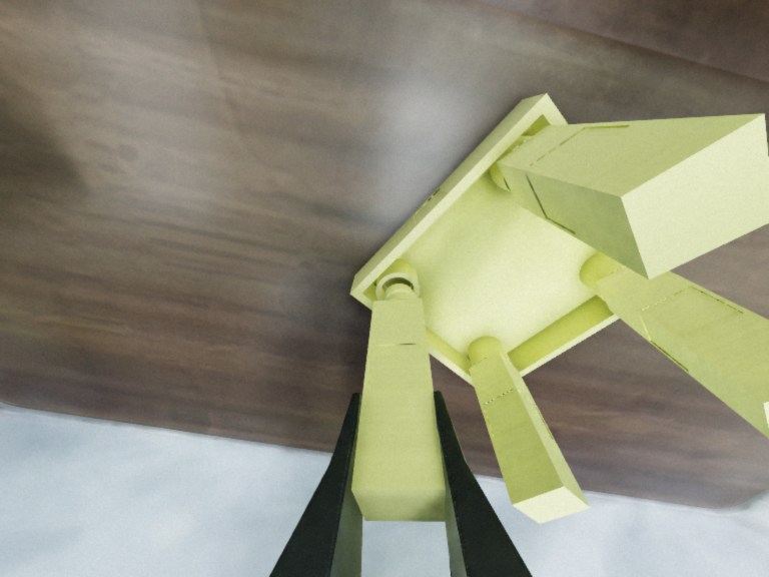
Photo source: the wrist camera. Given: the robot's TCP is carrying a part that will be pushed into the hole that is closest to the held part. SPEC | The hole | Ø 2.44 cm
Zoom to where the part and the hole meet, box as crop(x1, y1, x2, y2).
crop(300, 220, 470, 390)
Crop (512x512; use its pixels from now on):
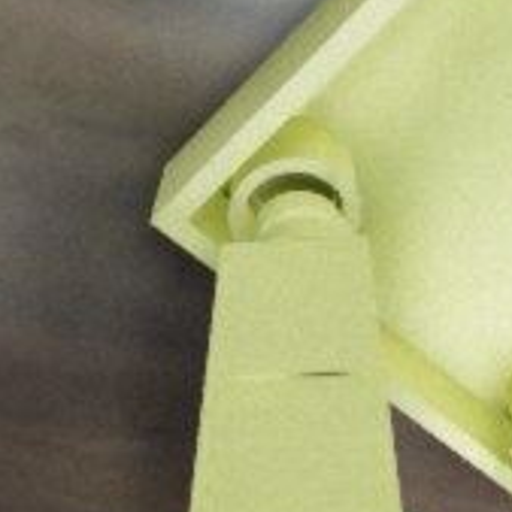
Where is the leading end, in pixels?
[298, 225]
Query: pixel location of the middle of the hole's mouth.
[294, 217]
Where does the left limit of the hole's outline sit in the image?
[242, 219]
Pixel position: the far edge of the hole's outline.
[295, 261]
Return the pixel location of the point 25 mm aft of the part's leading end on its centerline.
[299, 294]
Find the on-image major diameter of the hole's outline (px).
103
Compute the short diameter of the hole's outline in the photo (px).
88
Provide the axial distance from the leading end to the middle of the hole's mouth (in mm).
4
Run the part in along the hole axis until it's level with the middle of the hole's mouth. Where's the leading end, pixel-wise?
[298, 216]
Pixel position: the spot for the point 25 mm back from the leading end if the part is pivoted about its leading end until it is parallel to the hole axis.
[300, 285]
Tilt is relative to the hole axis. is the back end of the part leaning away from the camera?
yes
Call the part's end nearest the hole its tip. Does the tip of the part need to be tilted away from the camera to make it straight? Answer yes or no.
yes
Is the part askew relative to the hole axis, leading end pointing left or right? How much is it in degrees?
1° right
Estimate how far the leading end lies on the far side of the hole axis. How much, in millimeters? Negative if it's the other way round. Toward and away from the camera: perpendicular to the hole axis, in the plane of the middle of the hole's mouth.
0
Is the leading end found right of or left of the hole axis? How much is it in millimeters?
1 mm right
